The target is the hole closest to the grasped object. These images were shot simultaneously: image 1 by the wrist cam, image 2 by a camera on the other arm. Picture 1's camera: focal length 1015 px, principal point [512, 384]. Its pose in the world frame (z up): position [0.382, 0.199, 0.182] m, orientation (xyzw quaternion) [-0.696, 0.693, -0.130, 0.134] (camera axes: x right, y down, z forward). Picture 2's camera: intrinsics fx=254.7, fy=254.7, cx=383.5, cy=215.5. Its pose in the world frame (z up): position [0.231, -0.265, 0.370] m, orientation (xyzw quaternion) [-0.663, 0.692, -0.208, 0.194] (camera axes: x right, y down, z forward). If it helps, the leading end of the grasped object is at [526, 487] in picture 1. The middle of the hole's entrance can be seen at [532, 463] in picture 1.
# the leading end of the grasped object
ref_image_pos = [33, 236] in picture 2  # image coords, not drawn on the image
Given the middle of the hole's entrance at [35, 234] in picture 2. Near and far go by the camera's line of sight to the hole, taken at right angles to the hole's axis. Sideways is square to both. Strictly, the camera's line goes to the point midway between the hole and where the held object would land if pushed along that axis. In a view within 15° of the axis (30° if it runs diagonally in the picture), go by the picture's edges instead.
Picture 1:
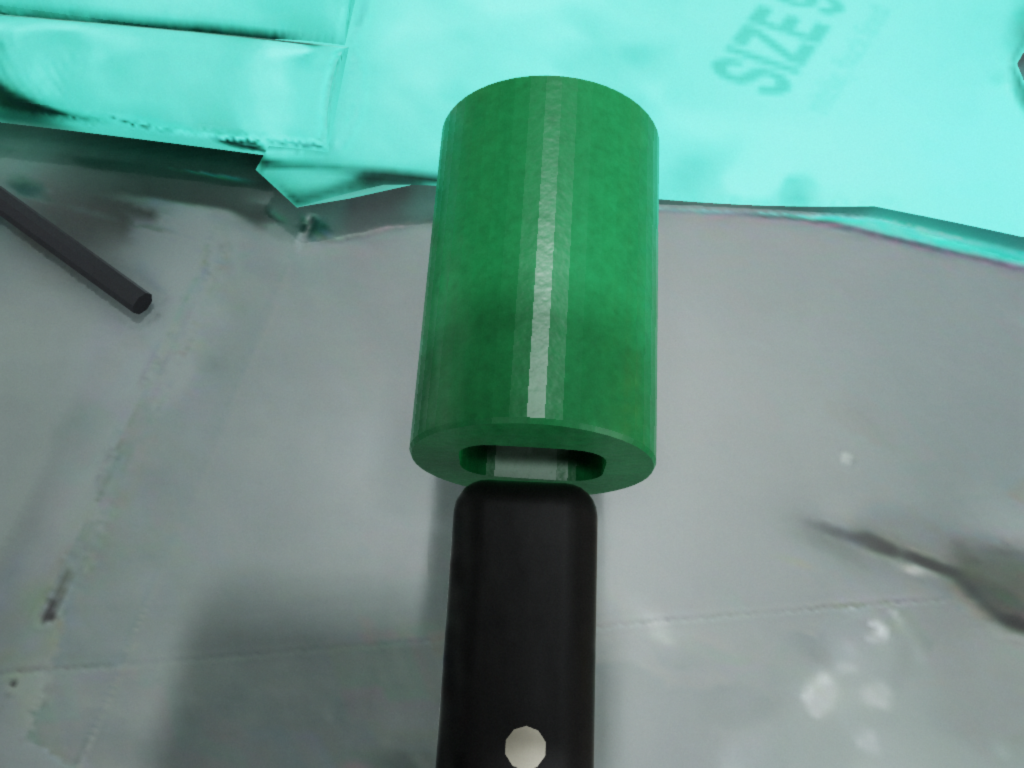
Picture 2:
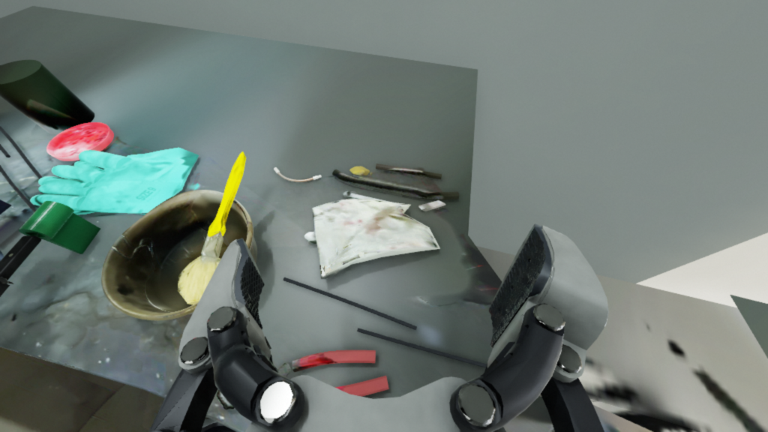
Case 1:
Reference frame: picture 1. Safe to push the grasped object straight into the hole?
Yes. It's lined up and straight, so push it straight in.
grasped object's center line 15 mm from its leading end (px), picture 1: [521, 612]
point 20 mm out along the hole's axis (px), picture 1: [522, 630]
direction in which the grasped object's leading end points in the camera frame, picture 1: [0.05, -0.92, 0.38]
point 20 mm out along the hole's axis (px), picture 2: [24, 248]
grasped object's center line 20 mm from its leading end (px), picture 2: [21, 250]
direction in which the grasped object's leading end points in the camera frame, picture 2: [0.00, -0.83, 0.56]
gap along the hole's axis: 3 mm
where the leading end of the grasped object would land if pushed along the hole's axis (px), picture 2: [35, 234]
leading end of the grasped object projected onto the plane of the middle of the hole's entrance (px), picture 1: [527, 463]
